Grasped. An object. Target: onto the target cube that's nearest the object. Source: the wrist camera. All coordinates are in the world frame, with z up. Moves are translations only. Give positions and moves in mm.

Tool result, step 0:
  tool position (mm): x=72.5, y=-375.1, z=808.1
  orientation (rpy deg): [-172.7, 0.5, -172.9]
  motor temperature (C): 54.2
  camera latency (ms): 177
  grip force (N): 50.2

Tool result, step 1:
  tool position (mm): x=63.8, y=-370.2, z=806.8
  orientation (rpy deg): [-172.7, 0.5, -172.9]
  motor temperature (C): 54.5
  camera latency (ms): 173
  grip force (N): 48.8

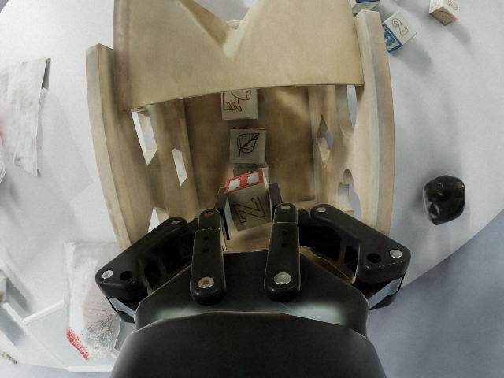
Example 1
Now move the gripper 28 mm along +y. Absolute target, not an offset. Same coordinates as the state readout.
x=63.8, y=-342.2, z=806.8
